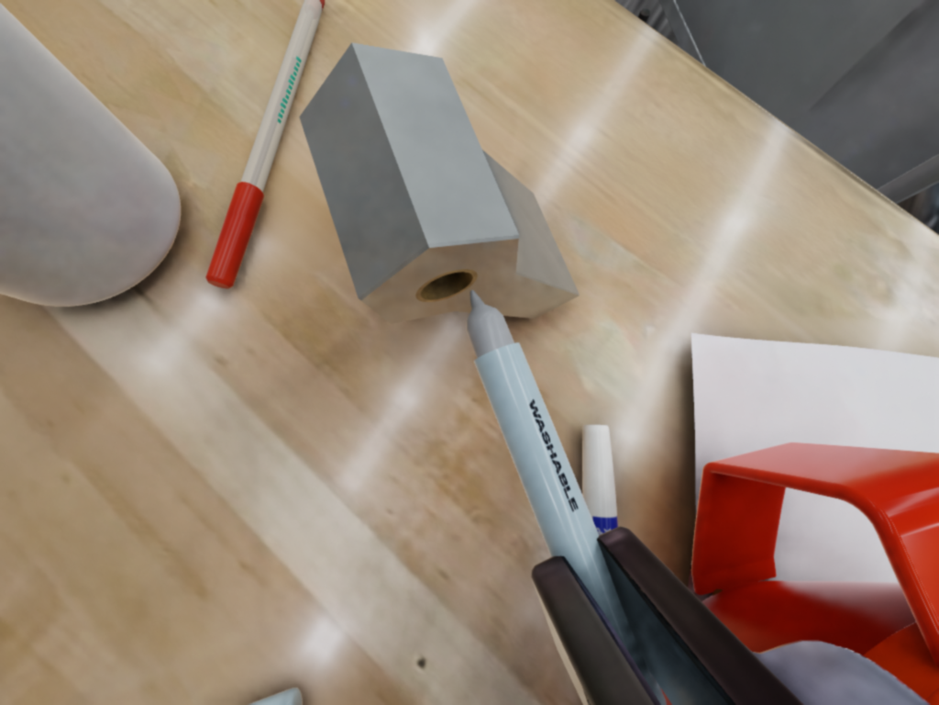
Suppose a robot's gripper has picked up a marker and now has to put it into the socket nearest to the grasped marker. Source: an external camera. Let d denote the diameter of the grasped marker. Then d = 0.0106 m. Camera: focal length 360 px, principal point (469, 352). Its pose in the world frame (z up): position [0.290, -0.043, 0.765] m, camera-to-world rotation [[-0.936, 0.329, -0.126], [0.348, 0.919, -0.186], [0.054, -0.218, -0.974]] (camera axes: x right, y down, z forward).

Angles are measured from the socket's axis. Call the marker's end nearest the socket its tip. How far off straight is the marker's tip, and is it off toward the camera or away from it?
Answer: 2°, toward the camera

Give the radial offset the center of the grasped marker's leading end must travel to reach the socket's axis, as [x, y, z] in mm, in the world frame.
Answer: [4.7, 0.0, -0.7]

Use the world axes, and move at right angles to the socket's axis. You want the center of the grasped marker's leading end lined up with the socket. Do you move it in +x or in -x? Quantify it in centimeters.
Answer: +x, 0.47 cm

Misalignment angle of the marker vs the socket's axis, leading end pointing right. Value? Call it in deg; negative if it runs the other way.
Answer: 0
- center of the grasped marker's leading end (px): (471, 290)
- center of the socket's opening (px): (446, 286)
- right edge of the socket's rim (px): (472, 276)
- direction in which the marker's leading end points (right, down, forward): [-0.36, -0.92, 0.15]
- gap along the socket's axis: 0.30 cm
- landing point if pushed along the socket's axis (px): (466, 278)
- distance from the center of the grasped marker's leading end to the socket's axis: 0.48 cm
